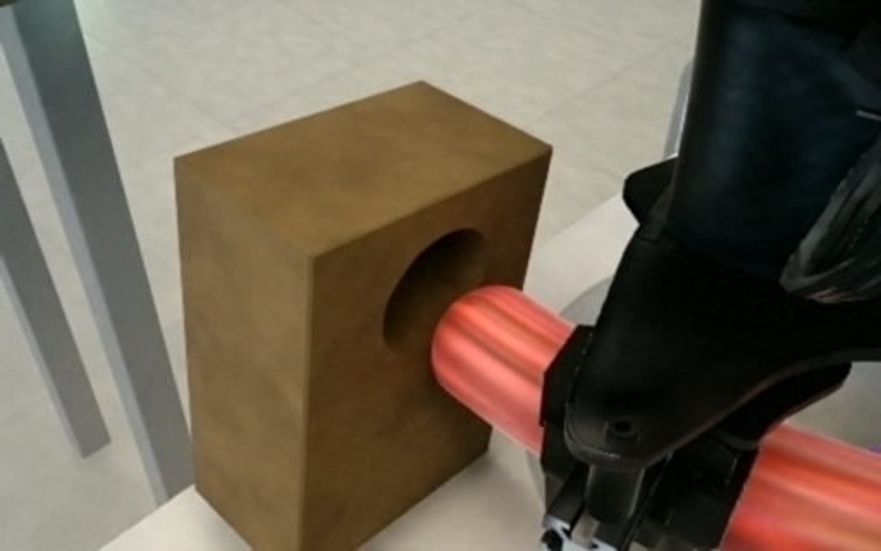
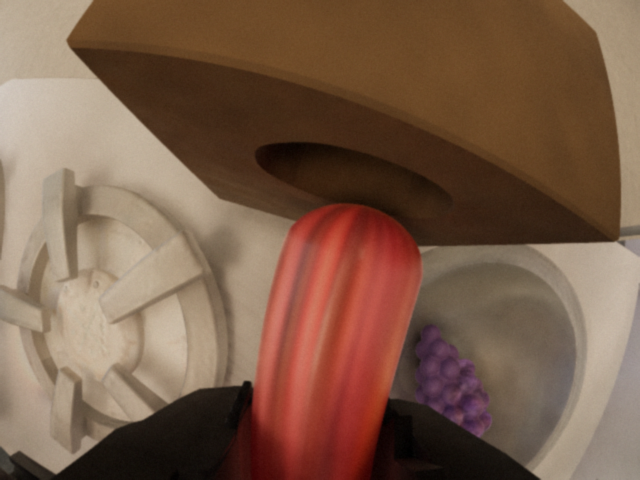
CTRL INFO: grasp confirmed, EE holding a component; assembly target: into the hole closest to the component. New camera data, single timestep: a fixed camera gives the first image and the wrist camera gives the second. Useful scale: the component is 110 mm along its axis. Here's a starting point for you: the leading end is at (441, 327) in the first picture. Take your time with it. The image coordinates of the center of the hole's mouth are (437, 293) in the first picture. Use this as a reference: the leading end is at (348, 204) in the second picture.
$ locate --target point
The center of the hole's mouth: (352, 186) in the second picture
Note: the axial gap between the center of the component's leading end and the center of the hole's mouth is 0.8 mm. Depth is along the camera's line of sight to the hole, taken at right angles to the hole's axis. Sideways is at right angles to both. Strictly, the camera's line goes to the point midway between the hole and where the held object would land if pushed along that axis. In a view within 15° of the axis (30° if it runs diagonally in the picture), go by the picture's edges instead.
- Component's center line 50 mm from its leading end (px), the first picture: (662, 427)
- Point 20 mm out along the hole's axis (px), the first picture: (510, 342)
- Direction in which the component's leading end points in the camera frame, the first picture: [-0.86, -0.37, 0.36]
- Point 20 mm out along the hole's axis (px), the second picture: (316, 314)
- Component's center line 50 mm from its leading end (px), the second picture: (333, 447)
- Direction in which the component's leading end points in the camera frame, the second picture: [0.05, -1.00, 0.05]
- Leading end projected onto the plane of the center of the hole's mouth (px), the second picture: (349, 200)
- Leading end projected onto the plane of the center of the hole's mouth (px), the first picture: (438, 325)
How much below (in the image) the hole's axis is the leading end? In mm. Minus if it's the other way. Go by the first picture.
5.4
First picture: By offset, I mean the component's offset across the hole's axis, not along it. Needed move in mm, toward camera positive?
8.6 mm
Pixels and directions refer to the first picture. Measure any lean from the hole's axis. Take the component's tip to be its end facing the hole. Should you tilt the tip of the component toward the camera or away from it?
away
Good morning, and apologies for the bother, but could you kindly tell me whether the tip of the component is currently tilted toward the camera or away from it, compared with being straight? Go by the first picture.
Toward
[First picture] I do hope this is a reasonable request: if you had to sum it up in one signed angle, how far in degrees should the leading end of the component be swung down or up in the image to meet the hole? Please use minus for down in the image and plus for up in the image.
+9.6°
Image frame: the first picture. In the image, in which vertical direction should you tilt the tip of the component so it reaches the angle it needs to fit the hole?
Up
